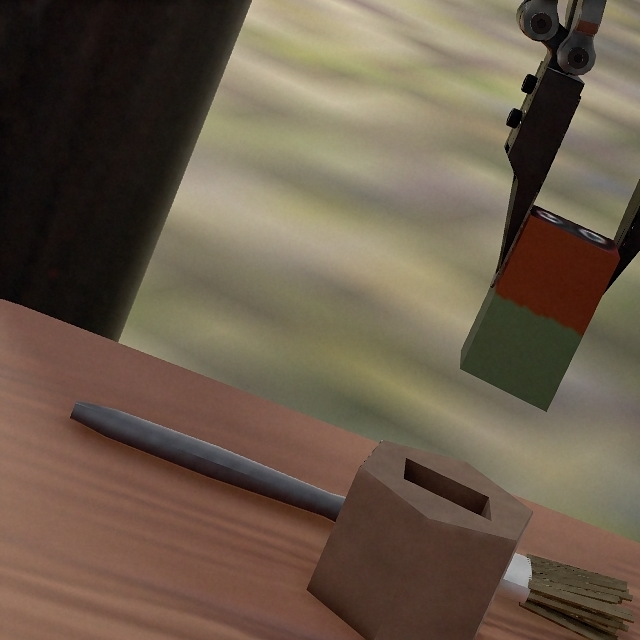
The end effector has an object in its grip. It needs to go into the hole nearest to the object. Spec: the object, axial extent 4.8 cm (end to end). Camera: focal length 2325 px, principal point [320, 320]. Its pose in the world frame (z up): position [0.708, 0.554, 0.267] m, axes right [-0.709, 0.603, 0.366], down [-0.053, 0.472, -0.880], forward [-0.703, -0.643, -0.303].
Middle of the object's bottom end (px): [503, 380]
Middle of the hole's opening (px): [448, 489]
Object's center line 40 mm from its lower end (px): [562, 253]
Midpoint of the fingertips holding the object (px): [538, 302]
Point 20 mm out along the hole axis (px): [475, 427]
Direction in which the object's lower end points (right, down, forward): [-0.38, 0.87, 0.32]
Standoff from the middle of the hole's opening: 35.3 mm
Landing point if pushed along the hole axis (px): [454, 490]

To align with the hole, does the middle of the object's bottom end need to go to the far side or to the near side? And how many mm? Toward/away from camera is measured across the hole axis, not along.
Near side, 1.0 mm

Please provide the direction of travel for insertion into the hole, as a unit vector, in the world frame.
[0.00, 0.00, -1.00]

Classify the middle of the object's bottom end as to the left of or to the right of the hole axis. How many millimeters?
Right, 1.7 mm

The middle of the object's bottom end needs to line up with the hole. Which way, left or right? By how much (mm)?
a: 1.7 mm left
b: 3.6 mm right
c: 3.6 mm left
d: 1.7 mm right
a

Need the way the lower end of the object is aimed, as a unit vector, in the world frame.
[0.00, -0.02, -1.00]

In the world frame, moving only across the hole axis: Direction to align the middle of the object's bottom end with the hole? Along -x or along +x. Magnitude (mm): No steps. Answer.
+x, 1.8 mm

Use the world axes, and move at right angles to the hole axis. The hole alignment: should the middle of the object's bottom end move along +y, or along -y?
-y
